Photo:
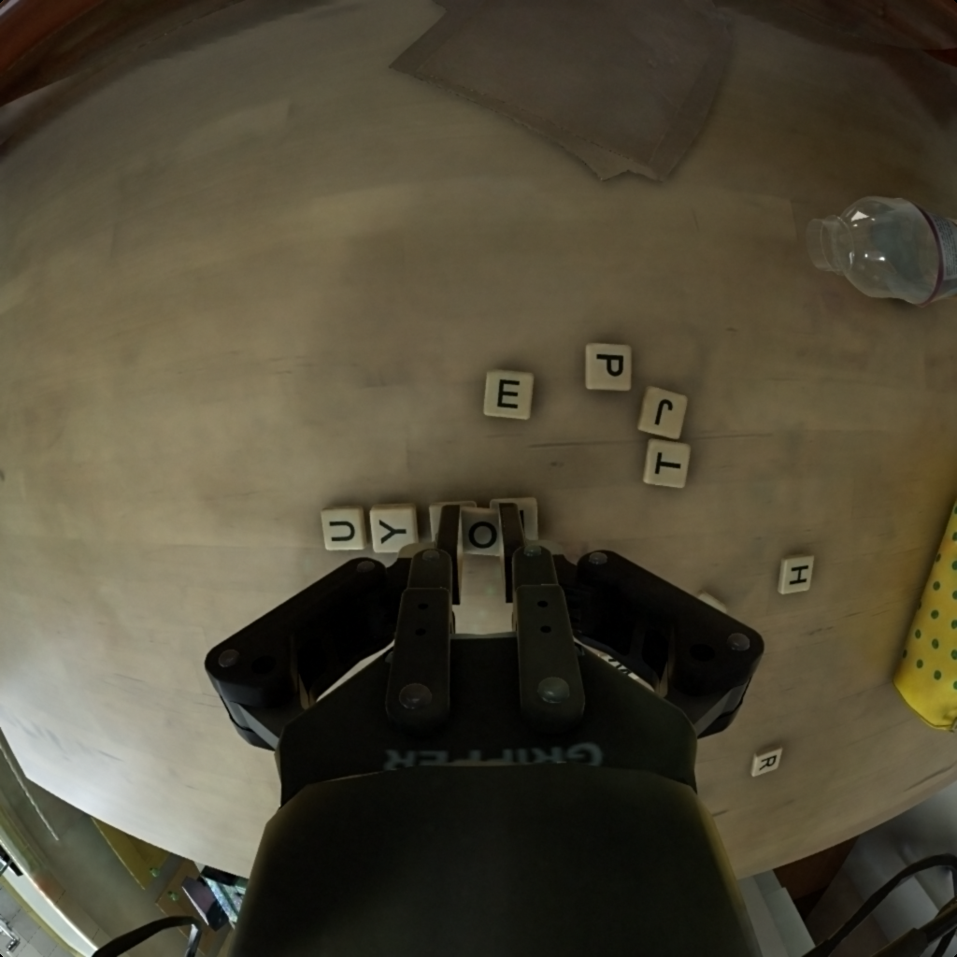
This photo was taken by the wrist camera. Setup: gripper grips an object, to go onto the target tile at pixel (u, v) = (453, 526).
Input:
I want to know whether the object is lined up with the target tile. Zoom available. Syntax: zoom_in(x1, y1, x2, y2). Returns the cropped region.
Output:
zoom_in(390, 410, 600, 620)
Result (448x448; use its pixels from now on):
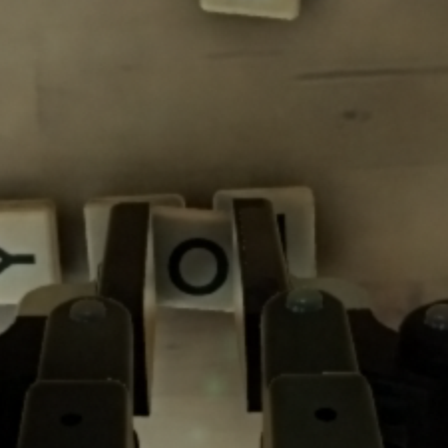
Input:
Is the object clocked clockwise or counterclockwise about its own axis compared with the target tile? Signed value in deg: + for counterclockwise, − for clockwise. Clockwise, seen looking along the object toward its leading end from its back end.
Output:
-8.3
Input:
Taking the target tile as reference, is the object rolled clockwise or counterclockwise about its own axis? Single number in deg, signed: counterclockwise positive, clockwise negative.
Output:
-8.3
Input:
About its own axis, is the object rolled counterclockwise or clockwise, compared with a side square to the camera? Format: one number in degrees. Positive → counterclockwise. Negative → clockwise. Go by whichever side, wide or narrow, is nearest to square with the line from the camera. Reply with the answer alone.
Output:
-1.5
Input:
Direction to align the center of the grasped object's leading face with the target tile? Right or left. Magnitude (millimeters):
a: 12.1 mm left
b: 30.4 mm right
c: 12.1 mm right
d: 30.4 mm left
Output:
a
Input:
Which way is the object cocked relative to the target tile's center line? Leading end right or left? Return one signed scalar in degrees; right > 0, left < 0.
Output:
-0.8
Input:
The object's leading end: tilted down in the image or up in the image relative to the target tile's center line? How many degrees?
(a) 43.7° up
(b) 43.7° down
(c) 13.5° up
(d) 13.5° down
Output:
c
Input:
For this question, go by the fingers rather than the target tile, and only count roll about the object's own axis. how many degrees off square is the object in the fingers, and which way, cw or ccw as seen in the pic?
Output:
5.6° cw
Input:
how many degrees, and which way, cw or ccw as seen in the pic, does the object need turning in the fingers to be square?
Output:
5.6° ccw
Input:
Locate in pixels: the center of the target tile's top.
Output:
(135, 248)
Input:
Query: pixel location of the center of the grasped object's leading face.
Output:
(197, 254)
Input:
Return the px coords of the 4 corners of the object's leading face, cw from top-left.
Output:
(149, 204), (253, 212), (243, 302), (143, 294)
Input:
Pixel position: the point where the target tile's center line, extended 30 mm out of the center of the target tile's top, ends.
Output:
(116, 293)
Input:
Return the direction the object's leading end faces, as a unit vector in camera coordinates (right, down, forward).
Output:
[0.03, -0.37, 0.93]
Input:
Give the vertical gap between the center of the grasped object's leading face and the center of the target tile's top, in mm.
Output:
5.2 mm
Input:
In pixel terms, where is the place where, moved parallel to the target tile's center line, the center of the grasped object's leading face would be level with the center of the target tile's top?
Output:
(198, 247)
